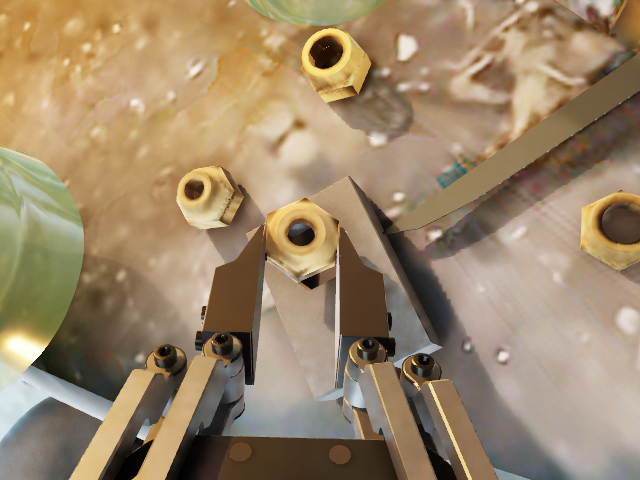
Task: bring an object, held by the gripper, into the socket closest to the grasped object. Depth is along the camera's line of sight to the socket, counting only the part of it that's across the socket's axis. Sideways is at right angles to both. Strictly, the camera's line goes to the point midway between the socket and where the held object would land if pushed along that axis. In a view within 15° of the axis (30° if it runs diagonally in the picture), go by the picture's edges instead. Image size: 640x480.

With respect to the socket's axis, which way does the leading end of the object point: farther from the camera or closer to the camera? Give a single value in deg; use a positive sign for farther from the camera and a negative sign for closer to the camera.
18
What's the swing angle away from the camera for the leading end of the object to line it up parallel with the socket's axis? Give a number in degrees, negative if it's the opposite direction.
-18
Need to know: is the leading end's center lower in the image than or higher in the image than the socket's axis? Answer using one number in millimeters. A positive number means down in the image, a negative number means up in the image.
-0.1
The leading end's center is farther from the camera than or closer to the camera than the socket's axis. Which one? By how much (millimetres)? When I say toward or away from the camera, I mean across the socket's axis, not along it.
0.5 mm farther
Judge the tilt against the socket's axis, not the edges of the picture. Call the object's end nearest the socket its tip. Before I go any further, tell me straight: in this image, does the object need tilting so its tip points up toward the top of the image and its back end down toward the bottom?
Yes
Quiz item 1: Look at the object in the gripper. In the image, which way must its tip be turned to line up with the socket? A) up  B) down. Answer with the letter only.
A
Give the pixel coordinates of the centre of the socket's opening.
[312, 251]
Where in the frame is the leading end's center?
[301, 243]
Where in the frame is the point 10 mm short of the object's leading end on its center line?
[301, 237]
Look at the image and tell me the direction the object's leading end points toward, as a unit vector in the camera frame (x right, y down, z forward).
[-0.03, 0.21, 0.98]
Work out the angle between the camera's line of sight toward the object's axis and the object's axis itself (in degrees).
12
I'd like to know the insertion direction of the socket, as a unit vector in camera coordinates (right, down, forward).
[0.33, 0.22, 0.92]
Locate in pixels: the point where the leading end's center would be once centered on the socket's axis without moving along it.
[302, 244]
